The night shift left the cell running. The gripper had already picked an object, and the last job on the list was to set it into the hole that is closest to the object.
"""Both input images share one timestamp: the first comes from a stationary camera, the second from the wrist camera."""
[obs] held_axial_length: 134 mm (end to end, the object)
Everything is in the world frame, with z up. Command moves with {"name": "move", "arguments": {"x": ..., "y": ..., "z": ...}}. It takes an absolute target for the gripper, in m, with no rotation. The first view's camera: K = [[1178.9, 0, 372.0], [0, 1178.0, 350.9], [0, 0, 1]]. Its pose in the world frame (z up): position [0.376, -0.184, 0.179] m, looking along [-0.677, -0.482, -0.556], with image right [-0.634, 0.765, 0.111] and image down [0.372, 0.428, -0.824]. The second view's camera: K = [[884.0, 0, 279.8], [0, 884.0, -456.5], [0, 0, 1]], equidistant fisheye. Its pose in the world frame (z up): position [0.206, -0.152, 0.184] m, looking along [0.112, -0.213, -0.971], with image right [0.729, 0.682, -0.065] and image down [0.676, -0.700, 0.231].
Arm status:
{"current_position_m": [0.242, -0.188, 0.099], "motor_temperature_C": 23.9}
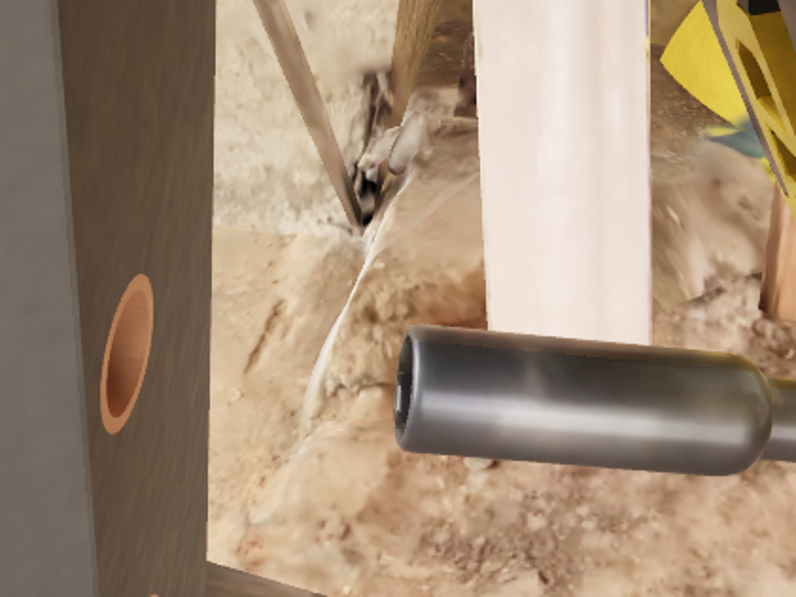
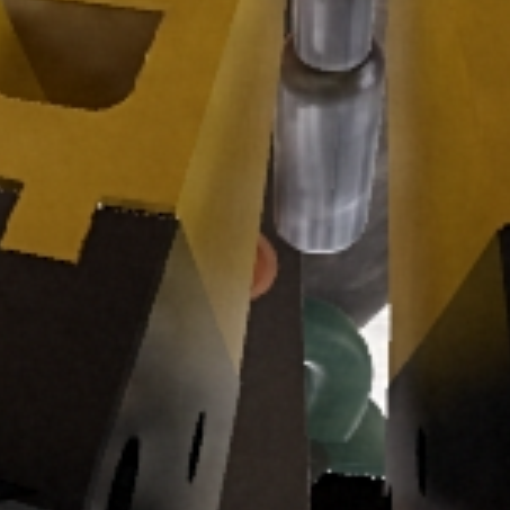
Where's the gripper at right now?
[0.242, -0.188, 0.099]
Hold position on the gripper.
{"name": "move", "arguments": {"x": 0.242, "y": -0.188, "z": 0.099}}
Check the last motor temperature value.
23.9 C
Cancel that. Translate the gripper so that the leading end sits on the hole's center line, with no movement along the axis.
{"name": "move", "arguments": {"x": 0.233, "y": -0.193, "z": 0.090}}
